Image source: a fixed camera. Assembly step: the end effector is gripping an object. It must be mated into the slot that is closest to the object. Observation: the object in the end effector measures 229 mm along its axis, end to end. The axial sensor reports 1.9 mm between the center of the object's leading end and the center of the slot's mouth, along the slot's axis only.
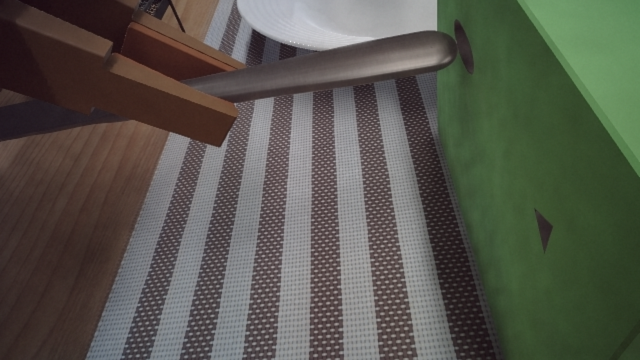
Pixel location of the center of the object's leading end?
(456,45)
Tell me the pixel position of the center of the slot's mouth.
(463,45)
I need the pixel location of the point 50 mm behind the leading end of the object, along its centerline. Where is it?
(286,76)
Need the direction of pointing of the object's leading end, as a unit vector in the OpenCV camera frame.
[0.98, -0.15, -0.12]
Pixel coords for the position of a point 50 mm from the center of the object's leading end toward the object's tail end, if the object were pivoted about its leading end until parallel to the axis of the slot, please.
(286,75)
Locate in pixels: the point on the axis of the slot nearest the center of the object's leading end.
(456,46)
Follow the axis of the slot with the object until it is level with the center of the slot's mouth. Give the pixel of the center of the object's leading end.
(463,44)
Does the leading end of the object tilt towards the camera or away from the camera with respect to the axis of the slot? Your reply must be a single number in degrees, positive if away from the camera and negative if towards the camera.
1
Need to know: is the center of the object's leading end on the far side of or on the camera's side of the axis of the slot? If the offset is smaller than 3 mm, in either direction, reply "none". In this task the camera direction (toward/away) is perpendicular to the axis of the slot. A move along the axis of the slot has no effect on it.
none
